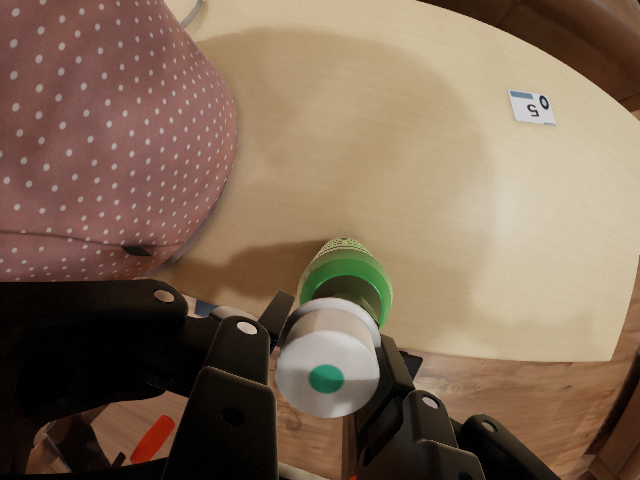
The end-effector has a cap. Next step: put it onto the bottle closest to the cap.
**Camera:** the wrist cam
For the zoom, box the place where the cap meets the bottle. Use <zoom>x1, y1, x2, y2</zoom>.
<zoom>210, 240, 400, 430</zoom>
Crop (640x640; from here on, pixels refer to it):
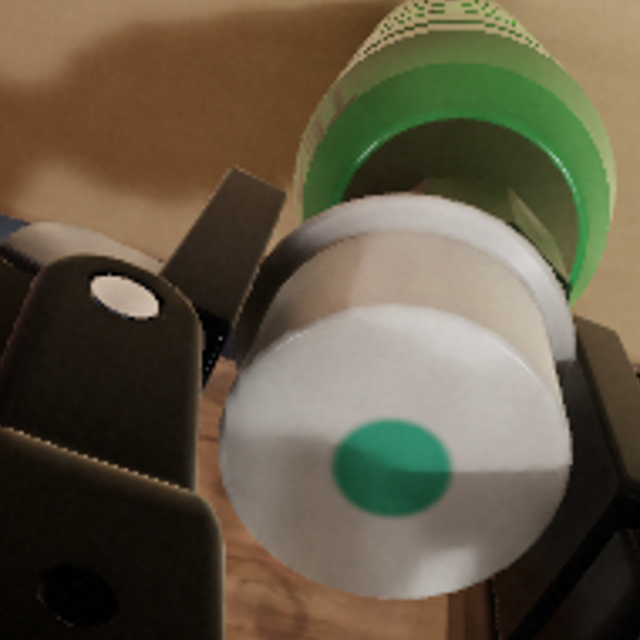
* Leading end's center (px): (404, 353)
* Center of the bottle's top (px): (461, 319)
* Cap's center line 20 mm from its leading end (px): (392, 448)
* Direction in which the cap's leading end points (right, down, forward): [0.08, -0.06, 0.99]
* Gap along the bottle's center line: 19.5 mm
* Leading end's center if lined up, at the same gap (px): (463, 388)
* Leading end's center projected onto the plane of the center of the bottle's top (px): (411, 288)

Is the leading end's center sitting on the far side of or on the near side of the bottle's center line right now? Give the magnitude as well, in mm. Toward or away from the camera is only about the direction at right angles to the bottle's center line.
Near side, 4.1 mm

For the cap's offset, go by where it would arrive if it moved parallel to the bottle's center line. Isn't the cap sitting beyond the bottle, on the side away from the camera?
No
